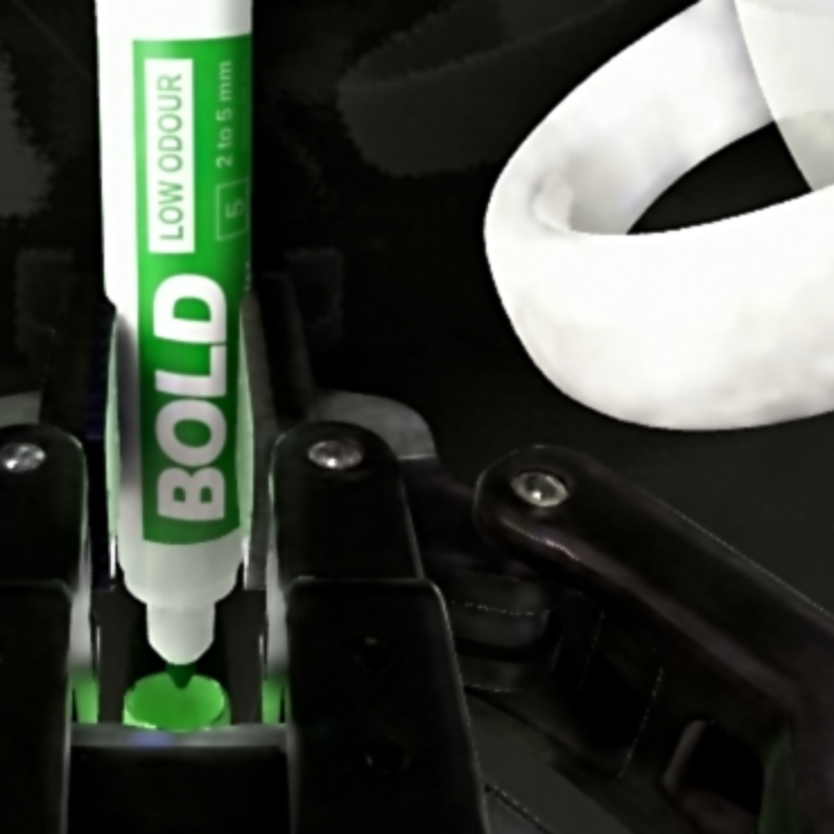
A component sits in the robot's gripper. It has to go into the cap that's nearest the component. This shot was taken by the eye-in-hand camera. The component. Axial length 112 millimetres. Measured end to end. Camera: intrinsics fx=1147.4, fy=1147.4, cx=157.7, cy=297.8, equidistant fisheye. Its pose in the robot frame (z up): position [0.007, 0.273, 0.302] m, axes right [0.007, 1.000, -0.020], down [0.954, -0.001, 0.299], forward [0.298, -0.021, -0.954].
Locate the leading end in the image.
(181, 685)
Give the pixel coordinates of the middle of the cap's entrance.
(176, 700)
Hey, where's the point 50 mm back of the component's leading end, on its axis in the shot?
(178, 373)
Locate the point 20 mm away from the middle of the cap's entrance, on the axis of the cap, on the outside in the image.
(176, 585)
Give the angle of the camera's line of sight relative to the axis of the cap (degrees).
52 degrees
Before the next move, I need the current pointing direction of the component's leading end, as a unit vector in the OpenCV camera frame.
[0.02, 0.94, 0.33]
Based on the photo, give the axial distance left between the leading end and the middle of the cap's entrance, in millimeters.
0.8 mm
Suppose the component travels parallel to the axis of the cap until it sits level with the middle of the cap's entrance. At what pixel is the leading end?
(181, 690)
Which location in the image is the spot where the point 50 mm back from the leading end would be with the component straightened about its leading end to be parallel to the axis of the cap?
(181, 369)
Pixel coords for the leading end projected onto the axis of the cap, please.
(176, 696)
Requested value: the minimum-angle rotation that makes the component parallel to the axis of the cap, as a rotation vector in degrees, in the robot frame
[0, -2, 0]
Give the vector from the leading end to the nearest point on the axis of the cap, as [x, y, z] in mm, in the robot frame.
[0.0, -0.6, 2.6]
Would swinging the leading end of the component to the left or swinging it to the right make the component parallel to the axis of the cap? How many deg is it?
0 degrees
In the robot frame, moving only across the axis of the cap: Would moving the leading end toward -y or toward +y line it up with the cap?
-y
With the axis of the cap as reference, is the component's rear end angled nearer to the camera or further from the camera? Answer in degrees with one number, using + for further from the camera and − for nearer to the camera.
-2
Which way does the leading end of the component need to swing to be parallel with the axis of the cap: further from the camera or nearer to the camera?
nearer
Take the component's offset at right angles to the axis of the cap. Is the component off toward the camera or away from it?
away
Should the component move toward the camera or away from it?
toward
